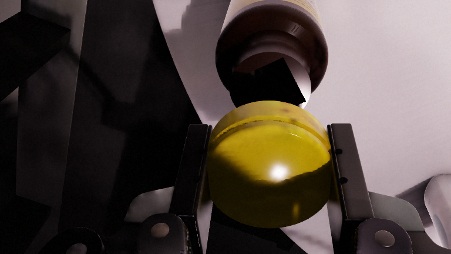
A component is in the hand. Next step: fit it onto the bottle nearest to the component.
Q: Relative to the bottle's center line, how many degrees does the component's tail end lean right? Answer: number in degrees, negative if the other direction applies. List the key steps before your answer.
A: Leading end at (268, 154)
10 mm back along its center line: (268, 174)
If it were straight, that would be at (267, 175)
The difference has a component of 0.6 px right
At about 3.3 px/mm, that's 0.6 / 3.3 = 0.2 mm
Its tail end leans asin(0.2 / 10) = 1° that way, so its leading end points left
Final answer: 1
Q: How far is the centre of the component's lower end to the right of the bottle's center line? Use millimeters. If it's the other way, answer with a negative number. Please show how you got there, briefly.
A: Leading end at (268, 154), bottle at (269, 89)
Gap along the axis ≈ 34.0 mm
Pushed straight on, it lands at (270, 101)
Its miss has a component of 1.0 px right
Scale that way ≈ 2.57 px/mm
Offset = 1.0 / 2.57 = 0.4 mm
Final answer: 0.4
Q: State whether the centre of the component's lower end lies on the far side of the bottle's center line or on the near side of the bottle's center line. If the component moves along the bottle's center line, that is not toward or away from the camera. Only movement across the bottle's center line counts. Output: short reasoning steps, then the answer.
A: Leading end at (268, 154), bottle at (269, 89)
Gap along the axis ≈ 34.0 mm
Pushed straight on, it lands at (270, 101)
Its miss has a component of 11.5 px to the far side
Scale that way ≈ 2.23 px/mm
Offset = 11.5 / 2.23 = 5.2 mm
Final answer: far side
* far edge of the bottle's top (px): (268, 123)
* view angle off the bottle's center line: 29 degrees
